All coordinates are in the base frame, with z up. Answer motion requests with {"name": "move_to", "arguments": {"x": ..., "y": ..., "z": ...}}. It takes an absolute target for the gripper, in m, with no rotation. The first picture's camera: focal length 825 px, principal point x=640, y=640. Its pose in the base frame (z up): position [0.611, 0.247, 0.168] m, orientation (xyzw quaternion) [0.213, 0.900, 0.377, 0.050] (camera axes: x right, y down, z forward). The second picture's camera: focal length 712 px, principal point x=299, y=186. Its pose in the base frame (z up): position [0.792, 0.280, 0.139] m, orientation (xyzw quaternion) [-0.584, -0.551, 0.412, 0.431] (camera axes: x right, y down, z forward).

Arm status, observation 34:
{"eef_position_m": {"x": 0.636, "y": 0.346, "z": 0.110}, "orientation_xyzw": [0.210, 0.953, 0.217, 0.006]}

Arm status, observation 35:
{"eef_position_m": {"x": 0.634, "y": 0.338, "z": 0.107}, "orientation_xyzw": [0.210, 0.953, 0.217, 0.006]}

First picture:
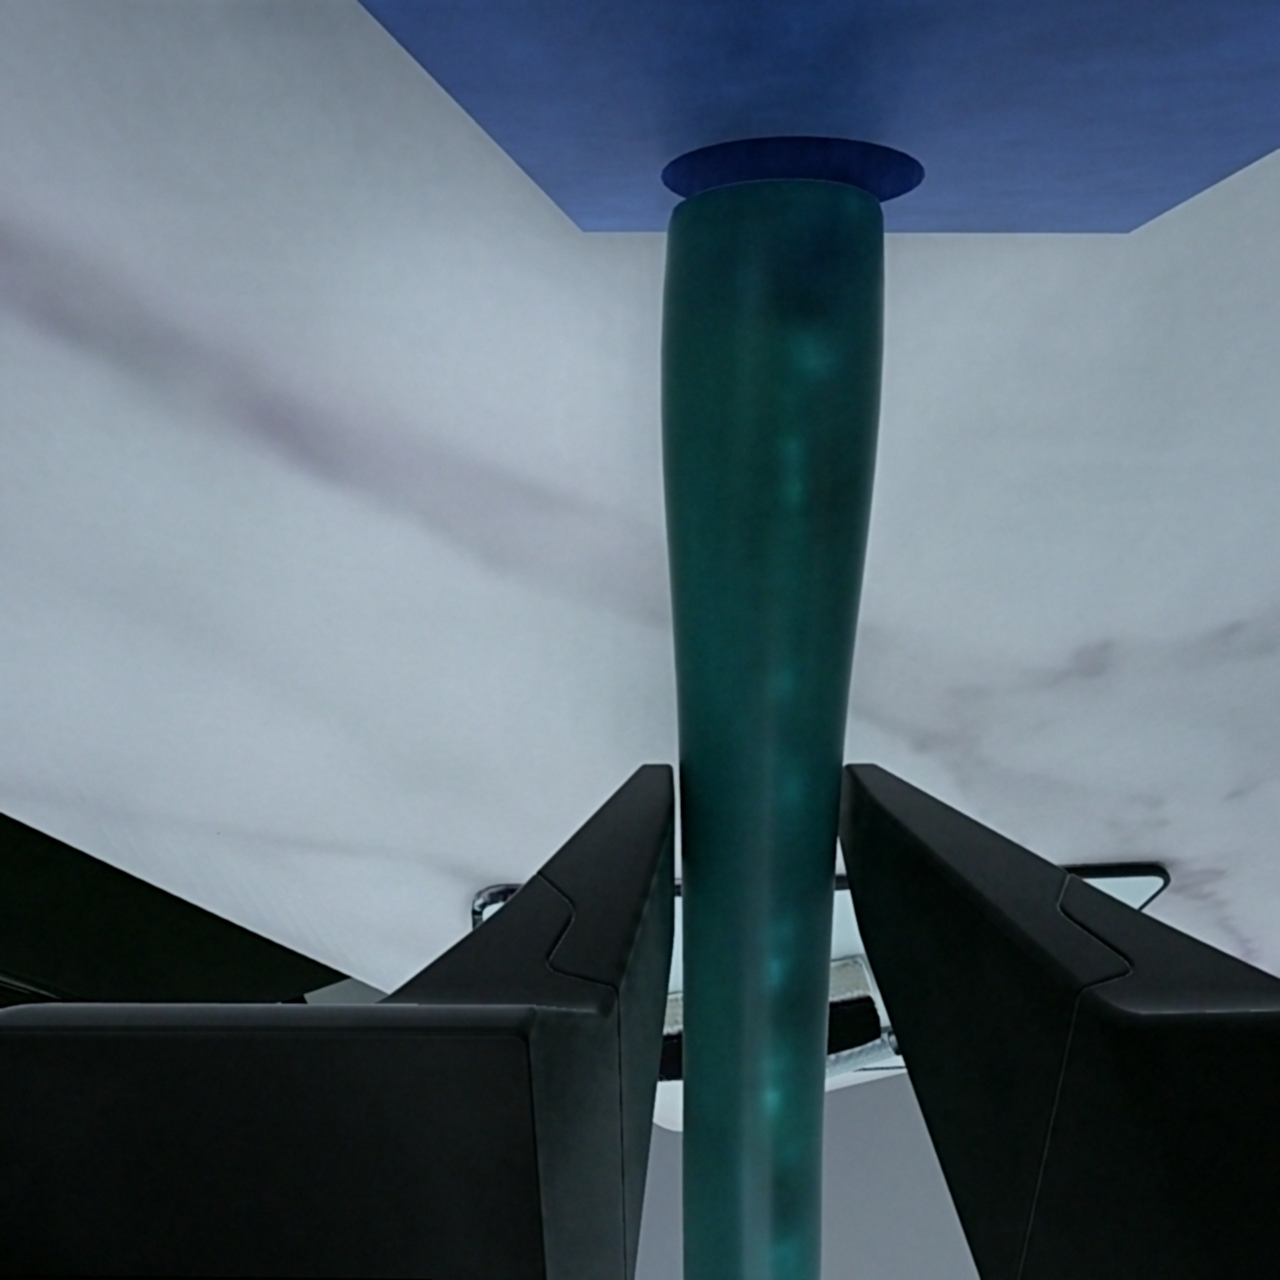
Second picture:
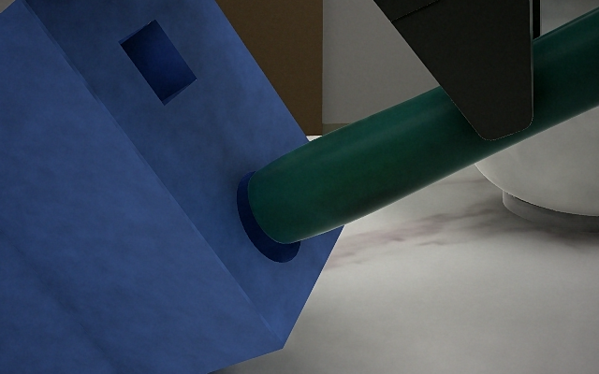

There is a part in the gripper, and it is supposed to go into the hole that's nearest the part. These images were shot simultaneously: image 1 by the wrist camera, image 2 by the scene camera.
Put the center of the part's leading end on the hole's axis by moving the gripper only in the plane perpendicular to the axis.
{"name": "move_to", "arguments": {"x": 0.633, "y": 0.340, "z": 0.105}}
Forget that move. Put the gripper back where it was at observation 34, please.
{"name": "move_to", "arguments": {"x": 0.636, "y": 0.346, "z": 0.110}}
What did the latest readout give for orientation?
[0.210, 0.953, 0.217, 0.006]
